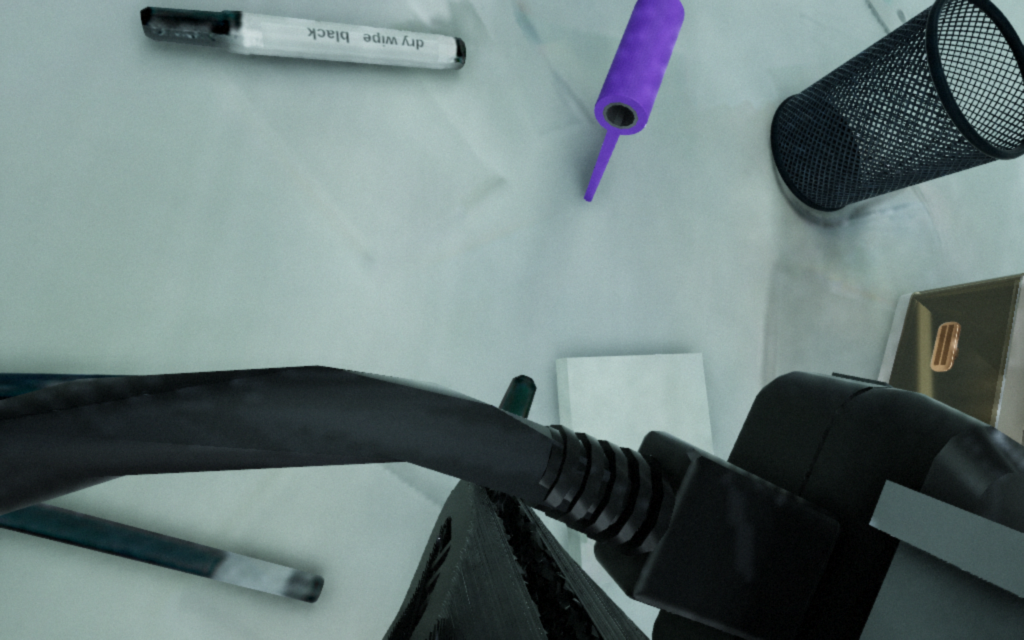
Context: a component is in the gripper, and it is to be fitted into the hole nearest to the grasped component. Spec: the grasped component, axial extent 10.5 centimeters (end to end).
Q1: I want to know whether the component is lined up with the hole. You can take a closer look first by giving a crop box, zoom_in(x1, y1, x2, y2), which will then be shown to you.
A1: zoom_in(250, 90, 780, 620)
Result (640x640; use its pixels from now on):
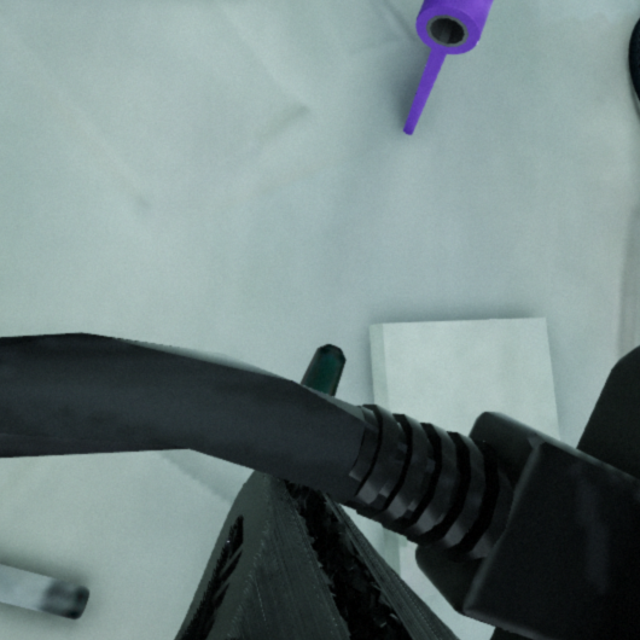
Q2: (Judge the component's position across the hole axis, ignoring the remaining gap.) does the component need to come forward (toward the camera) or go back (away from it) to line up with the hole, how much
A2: back, 6.1 mm
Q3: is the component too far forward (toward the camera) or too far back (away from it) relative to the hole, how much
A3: too far forward, 6.1 mm
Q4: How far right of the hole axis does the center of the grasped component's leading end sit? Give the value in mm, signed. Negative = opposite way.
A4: 1.7
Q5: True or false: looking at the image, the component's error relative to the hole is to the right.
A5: True
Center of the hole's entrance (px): (447, 31)
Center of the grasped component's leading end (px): (334, 347)
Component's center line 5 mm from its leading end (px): (327, 364)
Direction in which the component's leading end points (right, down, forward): [0.36, -0.88, 0.30]
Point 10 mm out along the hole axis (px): (437, 56)
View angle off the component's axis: 78°
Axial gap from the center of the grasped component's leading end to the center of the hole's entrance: 110.4 mm
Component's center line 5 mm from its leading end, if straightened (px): (327, 365)
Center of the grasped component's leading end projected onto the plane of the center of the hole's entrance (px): (456, 20)
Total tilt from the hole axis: 1°
